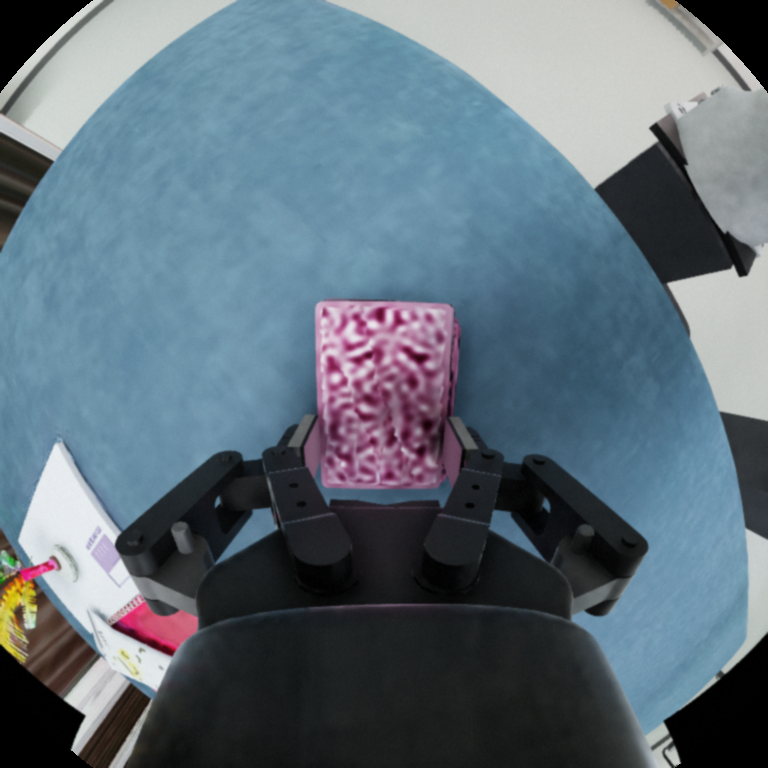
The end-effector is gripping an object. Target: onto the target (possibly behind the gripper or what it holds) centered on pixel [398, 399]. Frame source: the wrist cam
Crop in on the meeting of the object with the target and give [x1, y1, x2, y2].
[210, 190, 550, 530]
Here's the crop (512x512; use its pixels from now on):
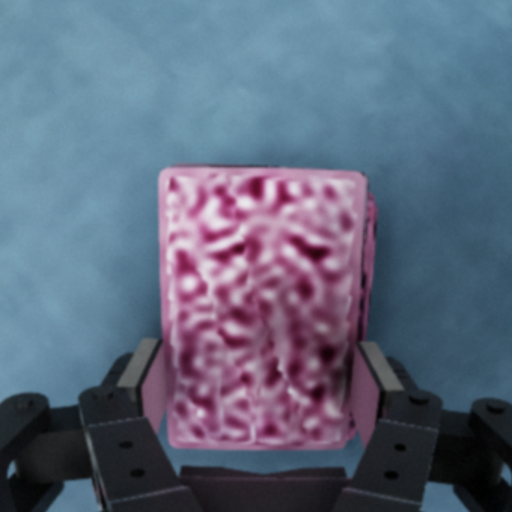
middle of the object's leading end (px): (262, 313)
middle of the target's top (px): (283, 315)
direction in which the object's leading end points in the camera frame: [-0.02, -0.24, 0.97]
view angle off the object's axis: 17°
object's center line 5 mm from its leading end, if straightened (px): (263, 315)
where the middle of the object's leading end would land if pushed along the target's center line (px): (262, 307)
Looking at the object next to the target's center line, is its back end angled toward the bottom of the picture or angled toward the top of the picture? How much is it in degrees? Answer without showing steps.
down, 9°
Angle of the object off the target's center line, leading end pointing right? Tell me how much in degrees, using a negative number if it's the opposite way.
-1
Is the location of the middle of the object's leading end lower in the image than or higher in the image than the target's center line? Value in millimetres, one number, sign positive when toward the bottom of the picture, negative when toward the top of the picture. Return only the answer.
-2.9
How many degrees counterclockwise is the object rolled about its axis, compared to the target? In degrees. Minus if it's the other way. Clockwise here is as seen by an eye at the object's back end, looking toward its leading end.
1
